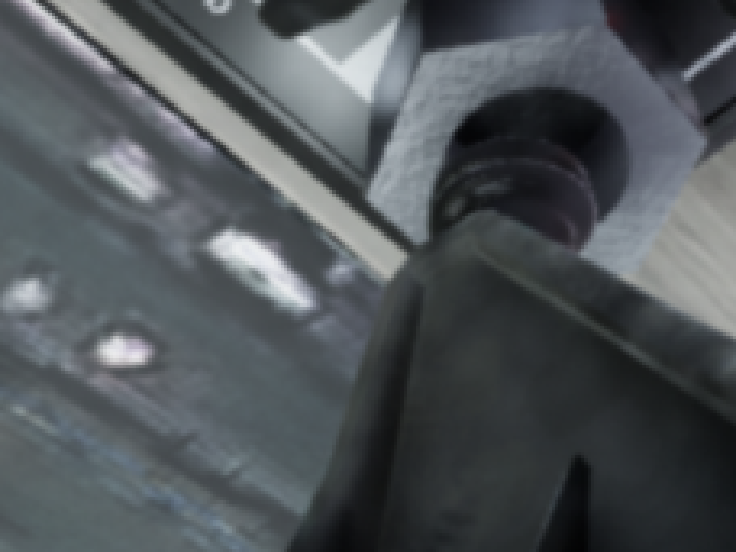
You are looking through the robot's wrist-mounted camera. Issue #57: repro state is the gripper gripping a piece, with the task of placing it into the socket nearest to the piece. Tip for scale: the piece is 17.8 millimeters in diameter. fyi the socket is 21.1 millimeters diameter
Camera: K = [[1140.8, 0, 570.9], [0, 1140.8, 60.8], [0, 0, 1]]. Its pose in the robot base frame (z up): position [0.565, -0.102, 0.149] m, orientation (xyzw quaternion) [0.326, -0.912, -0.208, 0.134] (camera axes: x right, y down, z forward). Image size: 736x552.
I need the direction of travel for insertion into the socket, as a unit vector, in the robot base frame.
[0.00, 0.00, -1.00]
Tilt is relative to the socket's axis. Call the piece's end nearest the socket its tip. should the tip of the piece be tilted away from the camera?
yes
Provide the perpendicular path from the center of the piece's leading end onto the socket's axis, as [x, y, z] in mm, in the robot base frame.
[-2.4, -2.4, 0.0]
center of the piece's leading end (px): [509, 191]
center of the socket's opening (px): [537, 169]
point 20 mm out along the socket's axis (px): [554, 284]
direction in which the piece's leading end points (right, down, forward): [-0.12, -0.64, 0.76]
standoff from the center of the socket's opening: 4 mm
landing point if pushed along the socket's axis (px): [507, 173]
